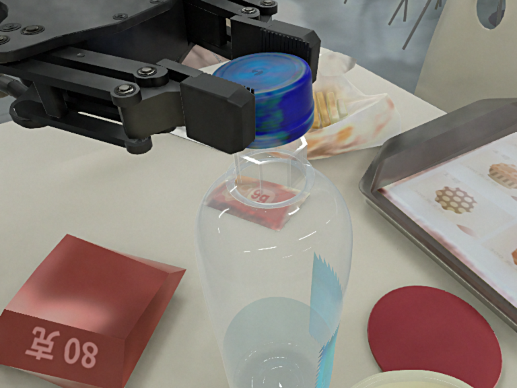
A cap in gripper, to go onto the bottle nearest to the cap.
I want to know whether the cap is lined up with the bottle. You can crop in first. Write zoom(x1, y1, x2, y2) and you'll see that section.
zoom(210, 40, 360, 190)
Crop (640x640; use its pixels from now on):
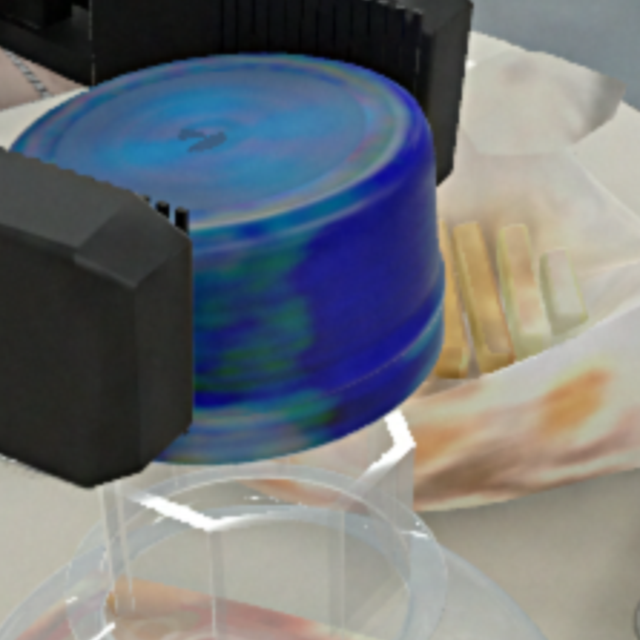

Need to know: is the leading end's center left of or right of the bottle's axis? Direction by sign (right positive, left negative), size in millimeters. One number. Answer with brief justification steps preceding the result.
Leading end at (236, 348), bottle at (248, 429)
Gap along the axis ≈ 7.5 mm
Pushed straight on, it lands at (240, 430)
Its miss has a component of 7.5 px left
Scale that way ≈ 12.67 px/mm
Offset = 7.5 / 12.67 = 0.6 mm
So: -0.6

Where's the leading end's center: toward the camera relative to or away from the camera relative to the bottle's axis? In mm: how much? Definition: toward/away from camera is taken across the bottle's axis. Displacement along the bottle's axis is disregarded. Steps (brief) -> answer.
Leading end at (236, 348), bottle at (248, 429)
Gap along the axis ≈ 7.5 mm
Pushed straight on, it lands at (240, 430)
Its miss has a component of 0.1 px toward the camera
Scale that way ≈ 7.33 px/mm
Offset = 0.1 / 7.33 = 0.0 mm
So: 0.0 mm

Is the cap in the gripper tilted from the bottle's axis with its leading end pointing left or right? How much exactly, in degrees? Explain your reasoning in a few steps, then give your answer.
Leading end at (236, 348)
10 mm back along its center line: (221, 229)
If it were straight, that would be at (230, 229)
The difference has a component of 9.1 px left
At about 13.88 px/mm, that's 9.1 / 13.88 = 0.7 mm
Its top leans asin(0.7 / 10) = 4° that way, so its leading end points right
So: Right, 4 deg

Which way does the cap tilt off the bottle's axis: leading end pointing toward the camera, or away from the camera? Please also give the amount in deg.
Toward, 1 deg
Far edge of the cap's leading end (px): (232, 249)
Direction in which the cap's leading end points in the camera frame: [0.12, 0.74, 0.66]
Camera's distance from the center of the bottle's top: 13.6 cm
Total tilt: 4 deg
